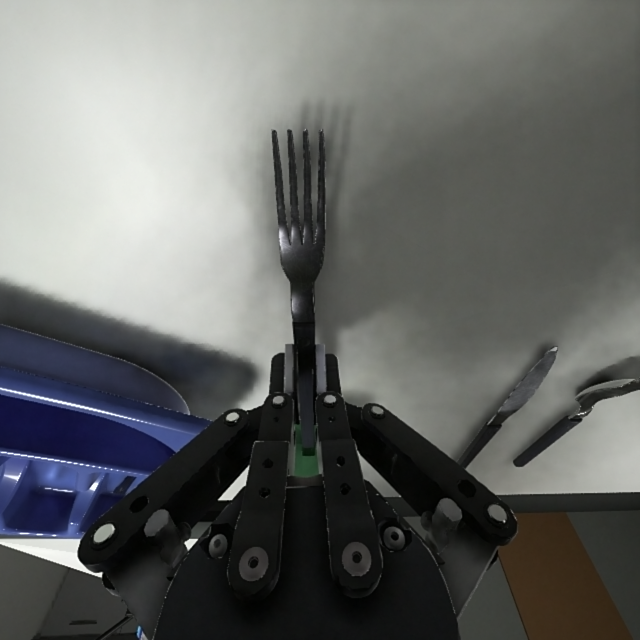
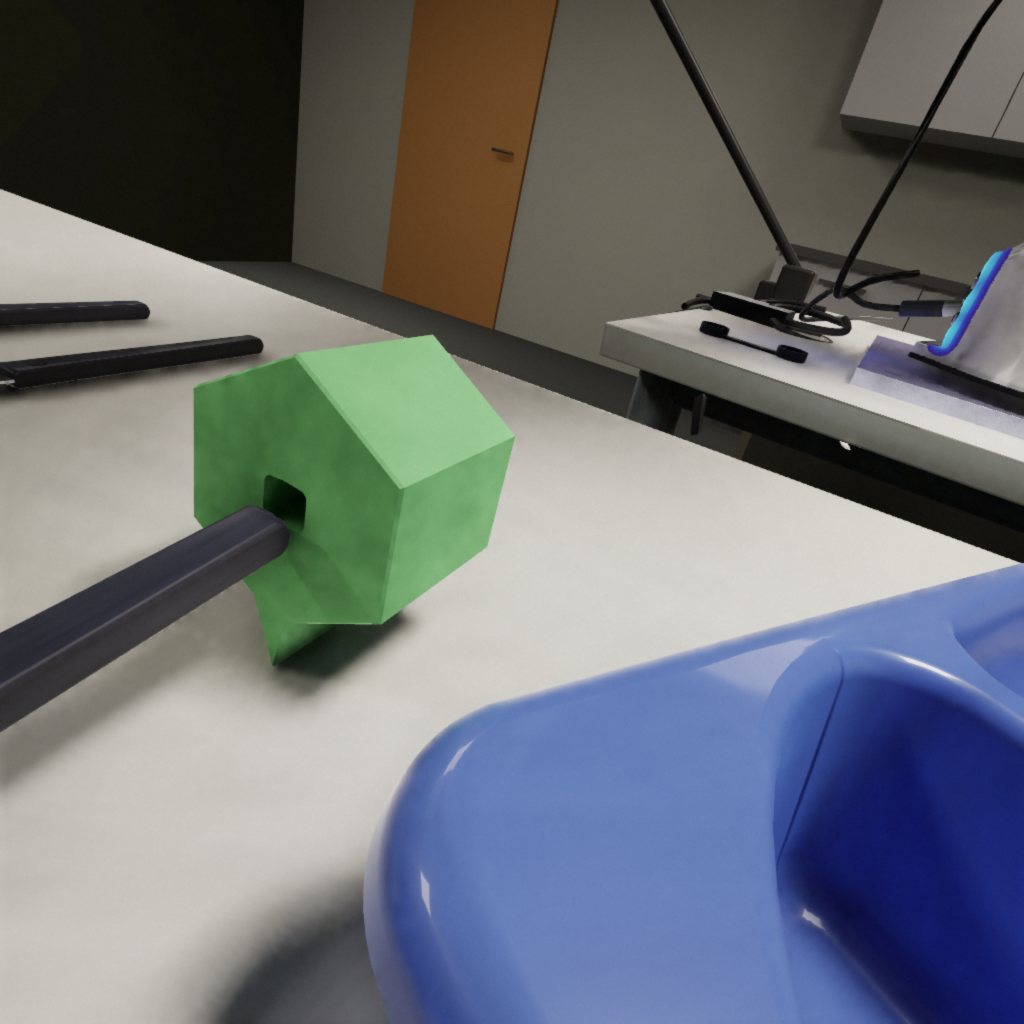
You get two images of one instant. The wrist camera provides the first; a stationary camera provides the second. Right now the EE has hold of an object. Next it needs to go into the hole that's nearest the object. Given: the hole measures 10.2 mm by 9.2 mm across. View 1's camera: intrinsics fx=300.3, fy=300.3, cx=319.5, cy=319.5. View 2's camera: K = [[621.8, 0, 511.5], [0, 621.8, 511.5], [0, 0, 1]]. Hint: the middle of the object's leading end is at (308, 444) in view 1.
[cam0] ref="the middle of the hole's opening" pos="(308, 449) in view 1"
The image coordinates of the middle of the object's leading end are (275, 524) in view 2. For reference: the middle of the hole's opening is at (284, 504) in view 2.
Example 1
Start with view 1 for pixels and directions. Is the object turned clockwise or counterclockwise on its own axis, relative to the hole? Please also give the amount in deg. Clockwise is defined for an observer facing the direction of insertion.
1° counterclockwise
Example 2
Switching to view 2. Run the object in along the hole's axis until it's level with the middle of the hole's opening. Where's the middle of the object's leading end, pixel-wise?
(283, 520)
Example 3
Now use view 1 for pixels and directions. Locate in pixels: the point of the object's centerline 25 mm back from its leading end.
(307, 423)
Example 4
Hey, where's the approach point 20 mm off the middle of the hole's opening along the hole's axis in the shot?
(308, 437)
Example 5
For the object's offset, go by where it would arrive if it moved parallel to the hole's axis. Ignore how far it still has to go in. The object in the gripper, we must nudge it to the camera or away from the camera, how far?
To the camera, 3.4 mm.
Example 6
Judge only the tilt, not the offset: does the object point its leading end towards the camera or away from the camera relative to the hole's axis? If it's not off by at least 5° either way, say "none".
Towards
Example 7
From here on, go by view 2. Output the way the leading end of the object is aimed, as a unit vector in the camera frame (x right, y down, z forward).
[0.49, -0.43, 0.76]
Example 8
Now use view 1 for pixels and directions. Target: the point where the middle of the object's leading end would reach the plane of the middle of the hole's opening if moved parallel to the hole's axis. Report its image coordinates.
(308, 445)
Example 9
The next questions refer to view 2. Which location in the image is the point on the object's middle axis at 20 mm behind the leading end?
(176, 581)
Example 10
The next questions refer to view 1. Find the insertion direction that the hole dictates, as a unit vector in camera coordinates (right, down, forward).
[-0.01, 0.72, 0.70]
